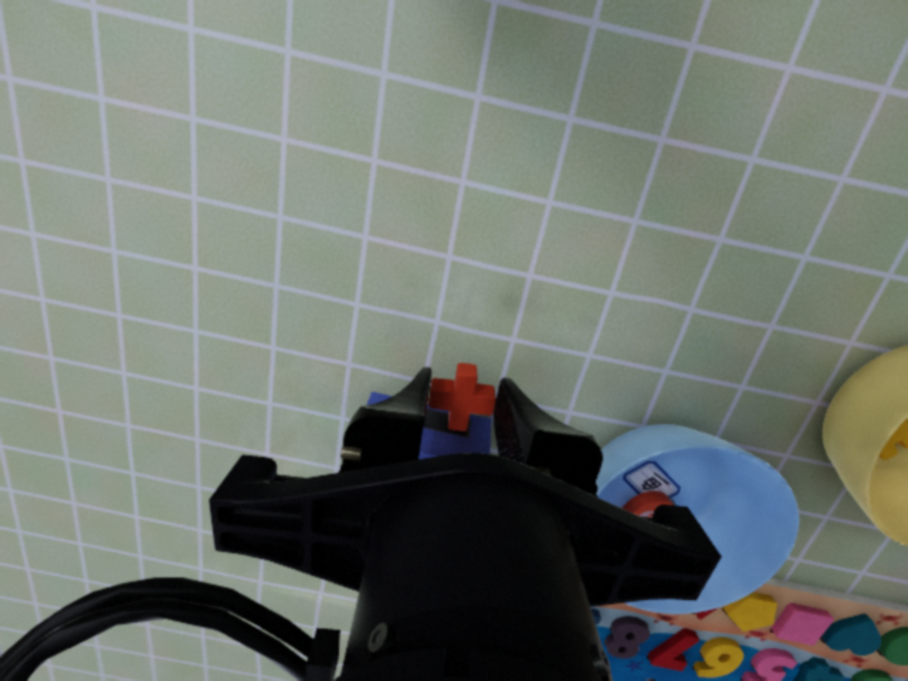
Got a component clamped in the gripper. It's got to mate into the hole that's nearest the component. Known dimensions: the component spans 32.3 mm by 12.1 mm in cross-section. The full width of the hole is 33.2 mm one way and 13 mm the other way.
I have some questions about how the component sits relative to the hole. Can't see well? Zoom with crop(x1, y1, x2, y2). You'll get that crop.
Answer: crop(370, 340, 550, 520)
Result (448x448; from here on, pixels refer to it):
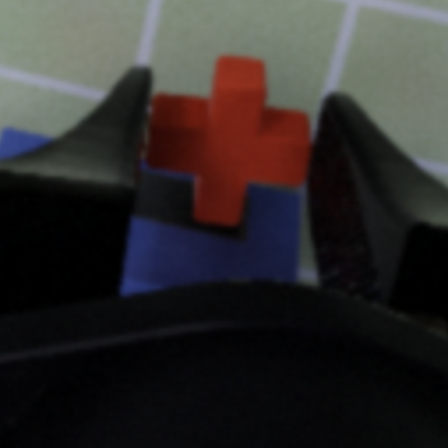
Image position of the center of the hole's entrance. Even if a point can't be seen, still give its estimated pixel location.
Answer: (167, 199)
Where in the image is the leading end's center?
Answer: (216, 207)
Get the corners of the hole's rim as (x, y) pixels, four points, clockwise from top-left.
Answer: (98, 161), (244, 194), (239, 239), (86, 204)
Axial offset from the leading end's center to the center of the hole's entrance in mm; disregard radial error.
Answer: 8.2 mm
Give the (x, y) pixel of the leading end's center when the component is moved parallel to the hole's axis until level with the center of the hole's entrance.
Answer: (208, 233)
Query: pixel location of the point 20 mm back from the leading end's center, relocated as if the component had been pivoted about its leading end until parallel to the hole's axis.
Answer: (237, 138)
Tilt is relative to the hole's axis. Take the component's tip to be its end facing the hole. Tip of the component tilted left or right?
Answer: Right
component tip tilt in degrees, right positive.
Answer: 5
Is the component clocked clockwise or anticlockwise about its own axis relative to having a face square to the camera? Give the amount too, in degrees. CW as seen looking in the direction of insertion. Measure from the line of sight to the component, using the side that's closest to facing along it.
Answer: 6° anticlockwise
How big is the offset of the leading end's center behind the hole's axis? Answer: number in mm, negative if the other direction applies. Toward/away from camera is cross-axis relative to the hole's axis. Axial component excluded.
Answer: -5.9
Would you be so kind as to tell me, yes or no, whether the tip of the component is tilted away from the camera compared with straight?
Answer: No
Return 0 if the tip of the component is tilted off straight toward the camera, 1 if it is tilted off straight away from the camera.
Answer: 0
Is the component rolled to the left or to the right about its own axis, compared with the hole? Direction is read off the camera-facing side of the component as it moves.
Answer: Right
